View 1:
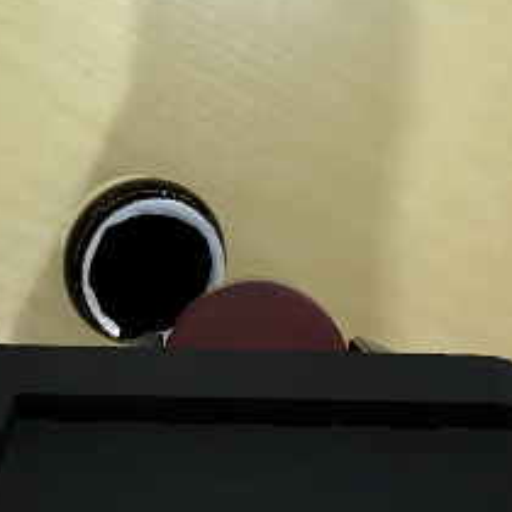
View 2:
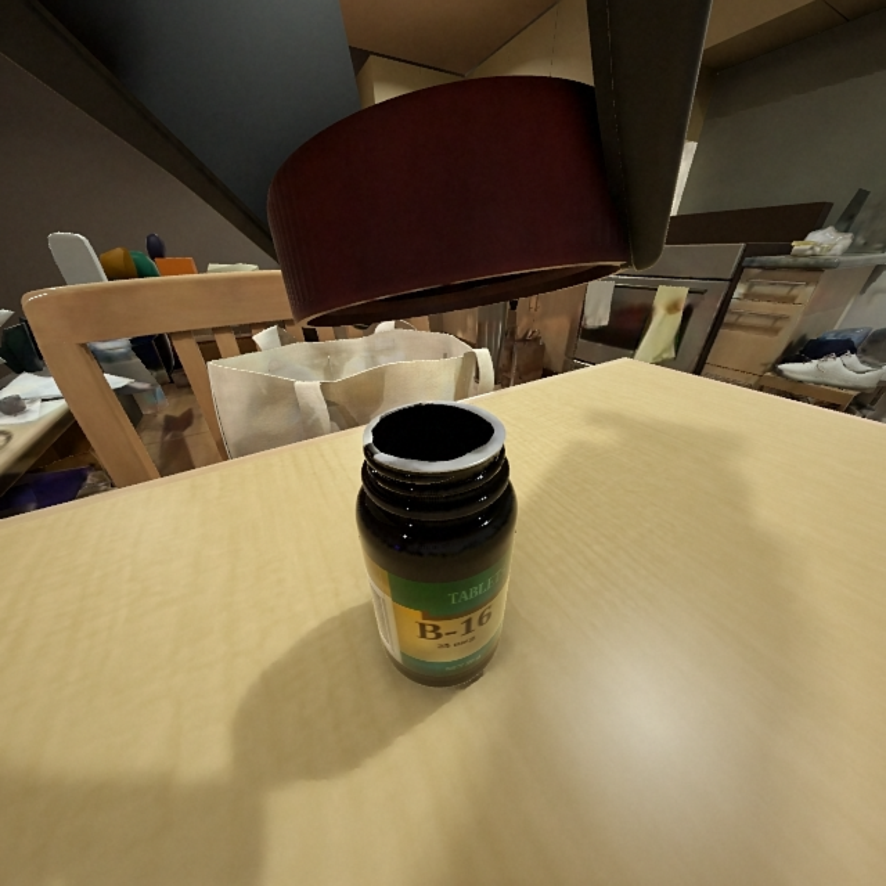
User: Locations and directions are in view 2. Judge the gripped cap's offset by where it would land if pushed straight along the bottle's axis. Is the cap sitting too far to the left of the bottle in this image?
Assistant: No
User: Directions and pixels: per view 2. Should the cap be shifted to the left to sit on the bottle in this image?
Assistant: Yes
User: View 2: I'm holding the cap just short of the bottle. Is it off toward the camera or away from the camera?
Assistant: It's off toward the camera.
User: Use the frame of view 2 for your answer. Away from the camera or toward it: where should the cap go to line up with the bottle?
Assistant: Away from it
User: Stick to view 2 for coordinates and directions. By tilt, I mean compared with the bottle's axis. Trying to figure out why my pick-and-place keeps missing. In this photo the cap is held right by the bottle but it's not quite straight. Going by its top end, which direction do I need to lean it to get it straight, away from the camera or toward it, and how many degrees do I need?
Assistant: Toward the camera, 12°
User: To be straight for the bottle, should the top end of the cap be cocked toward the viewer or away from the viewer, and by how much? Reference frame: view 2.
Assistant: Toward the viewer, 12°
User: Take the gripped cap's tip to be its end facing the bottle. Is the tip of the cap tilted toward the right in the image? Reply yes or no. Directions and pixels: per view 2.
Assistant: yes
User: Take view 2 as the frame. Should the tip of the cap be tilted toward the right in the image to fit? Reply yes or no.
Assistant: no
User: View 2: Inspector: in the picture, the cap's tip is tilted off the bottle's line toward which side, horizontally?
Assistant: Right
